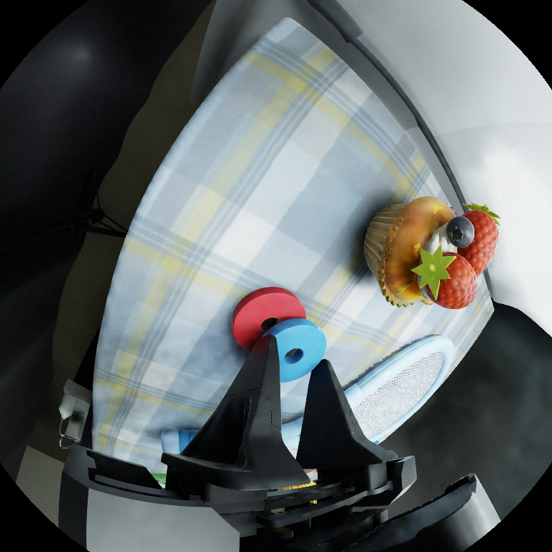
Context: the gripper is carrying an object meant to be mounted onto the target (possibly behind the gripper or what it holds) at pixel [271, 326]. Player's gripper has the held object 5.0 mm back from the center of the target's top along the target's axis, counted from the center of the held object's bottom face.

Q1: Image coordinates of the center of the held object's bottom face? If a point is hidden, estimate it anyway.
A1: (288, 348)

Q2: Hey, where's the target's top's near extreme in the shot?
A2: (257, 296)

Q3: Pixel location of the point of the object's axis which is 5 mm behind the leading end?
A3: (292, 353)

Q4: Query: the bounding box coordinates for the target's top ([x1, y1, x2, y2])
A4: [232, 293, 306, 354]

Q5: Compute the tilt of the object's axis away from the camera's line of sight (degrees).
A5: 46 degrees

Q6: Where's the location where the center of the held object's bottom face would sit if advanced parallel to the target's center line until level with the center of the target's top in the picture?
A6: (286, 343)

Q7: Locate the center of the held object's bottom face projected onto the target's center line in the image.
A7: (273, 331)

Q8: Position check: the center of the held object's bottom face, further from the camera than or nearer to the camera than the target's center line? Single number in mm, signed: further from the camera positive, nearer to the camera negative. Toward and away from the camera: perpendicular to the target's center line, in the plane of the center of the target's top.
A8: 17.8

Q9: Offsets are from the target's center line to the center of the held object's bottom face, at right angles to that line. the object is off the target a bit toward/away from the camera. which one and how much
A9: away, 17.8 mm

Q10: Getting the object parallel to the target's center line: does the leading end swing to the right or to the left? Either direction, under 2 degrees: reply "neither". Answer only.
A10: right

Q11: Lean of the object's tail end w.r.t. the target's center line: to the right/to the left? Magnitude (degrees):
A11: right, 5 degrees
